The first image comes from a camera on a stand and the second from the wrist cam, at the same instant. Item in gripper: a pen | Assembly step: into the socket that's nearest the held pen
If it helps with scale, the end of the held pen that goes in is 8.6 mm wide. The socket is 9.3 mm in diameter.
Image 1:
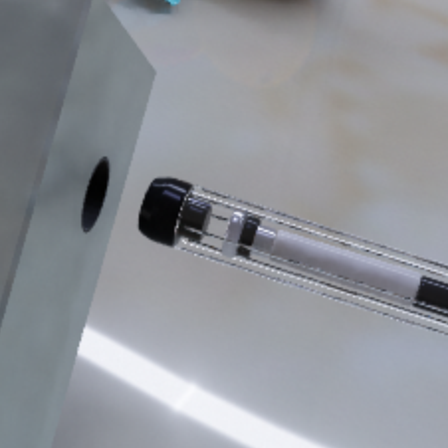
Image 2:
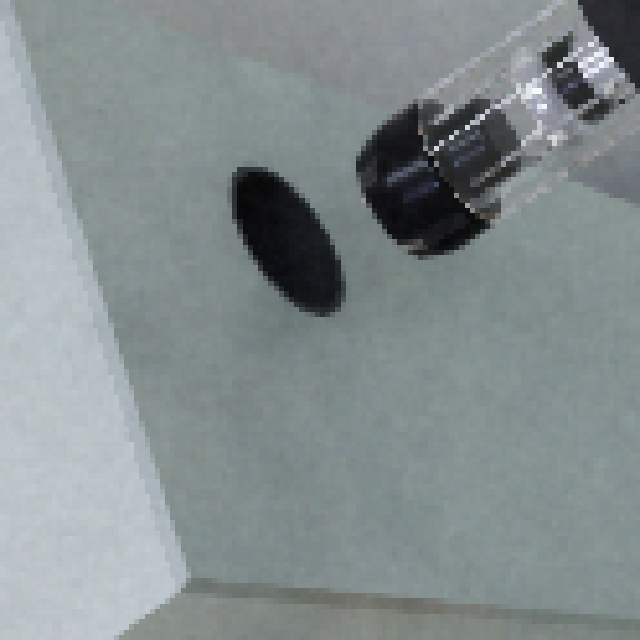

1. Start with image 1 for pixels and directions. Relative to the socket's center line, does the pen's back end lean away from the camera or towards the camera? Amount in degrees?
0.8 degrees towards

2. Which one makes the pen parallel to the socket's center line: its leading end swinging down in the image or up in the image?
Down

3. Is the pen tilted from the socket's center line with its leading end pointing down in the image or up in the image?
Up

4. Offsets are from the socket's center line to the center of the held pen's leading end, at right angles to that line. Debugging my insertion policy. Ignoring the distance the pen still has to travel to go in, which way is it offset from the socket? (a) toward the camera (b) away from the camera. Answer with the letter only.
a

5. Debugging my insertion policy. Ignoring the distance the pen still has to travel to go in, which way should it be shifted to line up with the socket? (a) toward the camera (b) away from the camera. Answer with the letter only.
b
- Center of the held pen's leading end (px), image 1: [147, 204]
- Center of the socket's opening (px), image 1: [95, 194]
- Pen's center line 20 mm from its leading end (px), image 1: [295, 252]
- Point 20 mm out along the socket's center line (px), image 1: [242, 236]
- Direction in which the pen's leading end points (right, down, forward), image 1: [-0.95, -0.31, 0.04]
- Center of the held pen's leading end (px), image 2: [391, 205]
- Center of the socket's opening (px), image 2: [287, 239]
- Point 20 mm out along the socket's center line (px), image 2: [548, 50]
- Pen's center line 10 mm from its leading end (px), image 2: [528, 112]
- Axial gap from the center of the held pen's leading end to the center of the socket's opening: 7 mm
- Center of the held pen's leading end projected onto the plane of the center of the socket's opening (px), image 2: [296, 274]
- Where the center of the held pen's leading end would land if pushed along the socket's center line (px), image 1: [92, 189]
